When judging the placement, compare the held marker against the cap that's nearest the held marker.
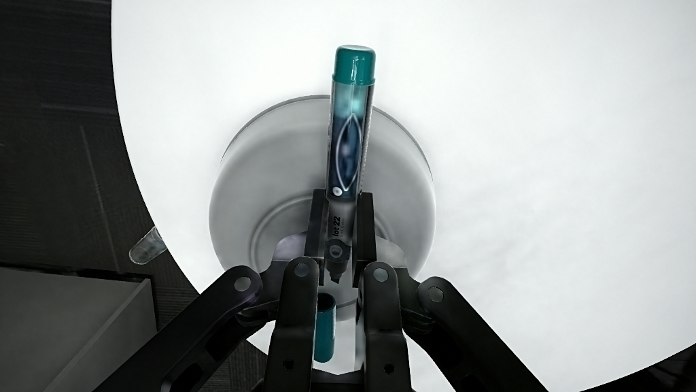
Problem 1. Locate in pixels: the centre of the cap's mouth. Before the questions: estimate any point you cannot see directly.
[321, 301]
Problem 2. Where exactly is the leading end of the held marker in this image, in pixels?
[336, 281]
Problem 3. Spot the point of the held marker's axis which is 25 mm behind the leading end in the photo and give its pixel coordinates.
[339, 249]
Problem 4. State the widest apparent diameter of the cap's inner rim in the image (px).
23
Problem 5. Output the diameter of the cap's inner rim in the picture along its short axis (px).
17
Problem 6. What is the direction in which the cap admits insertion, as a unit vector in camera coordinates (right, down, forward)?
[-0.08, 0.92, 0.39]
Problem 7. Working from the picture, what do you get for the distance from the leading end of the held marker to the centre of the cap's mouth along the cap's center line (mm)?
15.7
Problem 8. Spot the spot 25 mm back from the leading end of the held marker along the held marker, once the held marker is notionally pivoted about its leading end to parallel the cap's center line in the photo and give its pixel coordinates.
[339, 243]
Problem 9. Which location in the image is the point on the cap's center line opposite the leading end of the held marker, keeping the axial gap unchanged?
[323, 280]
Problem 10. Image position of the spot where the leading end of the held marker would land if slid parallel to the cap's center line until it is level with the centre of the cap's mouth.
[334, 302]
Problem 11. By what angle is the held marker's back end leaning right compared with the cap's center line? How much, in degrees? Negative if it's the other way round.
0
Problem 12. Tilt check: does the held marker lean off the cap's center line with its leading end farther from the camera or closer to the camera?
Farther
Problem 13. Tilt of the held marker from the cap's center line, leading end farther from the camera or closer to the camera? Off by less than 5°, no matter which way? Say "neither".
Farther
